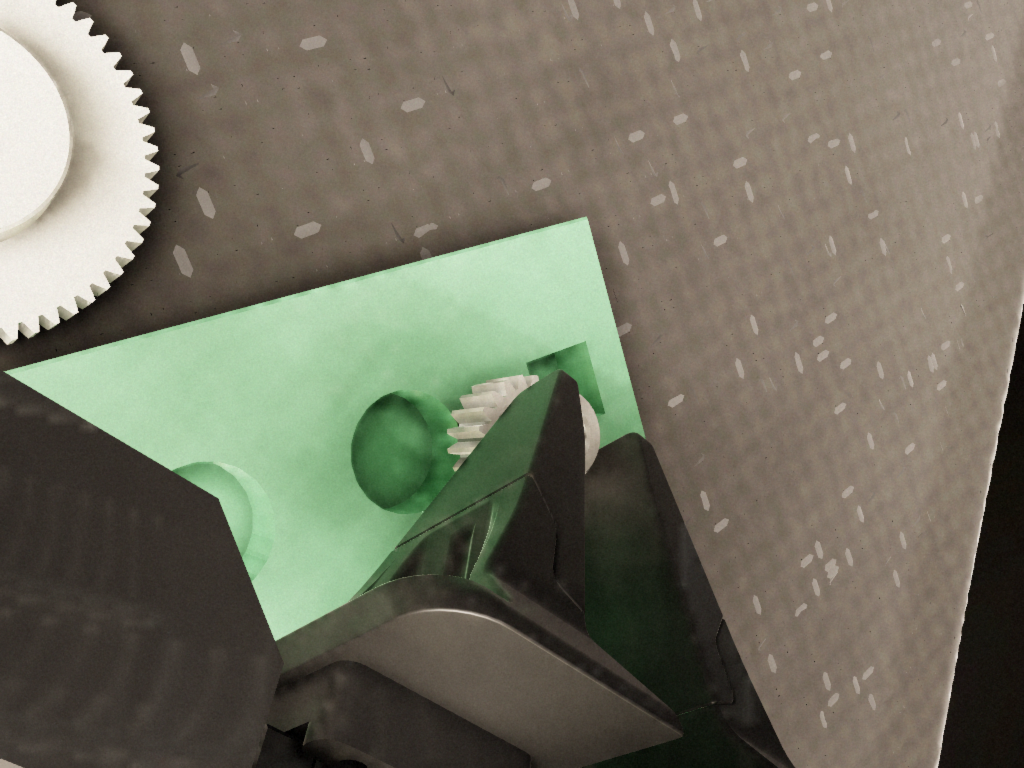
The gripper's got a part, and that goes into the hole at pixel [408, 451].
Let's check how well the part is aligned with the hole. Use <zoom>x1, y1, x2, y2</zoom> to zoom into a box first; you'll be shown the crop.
<zoom>230, 210, 650, 630</zoom>
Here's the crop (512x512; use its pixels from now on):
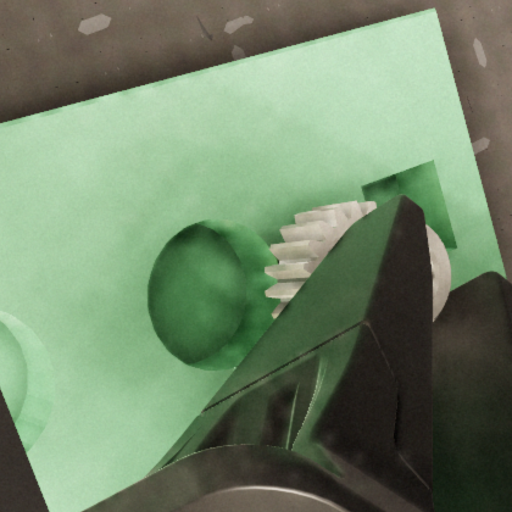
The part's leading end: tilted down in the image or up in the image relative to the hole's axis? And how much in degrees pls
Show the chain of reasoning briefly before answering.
Leading end at (326, 280)
10 mm back along its center line: (365, 277)
If it were straight, that would be at (362, 280)
The difference has a component of 3.5 px up in the image
At about 6.77 px/mm, that's 3.5 / 6.77 = 0.5 mm
Its tail end leans asin(0.5 / 10) = 3° that way, so its leading end points down in the image
=> Down, 3 deg
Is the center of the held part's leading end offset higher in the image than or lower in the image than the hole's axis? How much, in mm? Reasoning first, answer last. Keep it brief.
Leading end at (326, 280), hole at (217, 294)
Gap along the axis ≈ 9.2 mm
Pushed straight in, it lands at (296, 279)
Its miss has a component of 17.9 px up in the image
Scale that way ≈ 6.32 px/mm
Offset = 17.9 / 6.32 = 2.8 mm
=> Higher, 2.8 mm
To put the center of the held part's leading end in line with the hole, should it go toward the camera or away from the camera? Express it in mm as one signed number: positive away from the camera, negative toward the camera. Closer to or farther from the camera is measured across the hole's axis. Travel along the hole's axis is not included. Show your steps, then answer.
Leading end at (326, 280), hole at (217, 294)
Gap along the axis ≈ 9.2 mm
Pushed straight in, it lands at (296, 279)
Its miss has a component of 77.4 px away from the camera
Scale that way ≈ 5.53 px/mm
Offset = 77.4 / 5.53 = 14.0 mm
=> -14.0
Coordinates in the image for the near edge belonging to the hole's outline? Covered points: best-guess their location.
(147, 292)
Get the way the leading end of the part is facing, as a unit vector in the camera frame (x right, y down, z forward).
[-0.59, 0.09, 0.80]
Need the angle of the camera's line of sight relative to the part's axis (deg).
36 deg
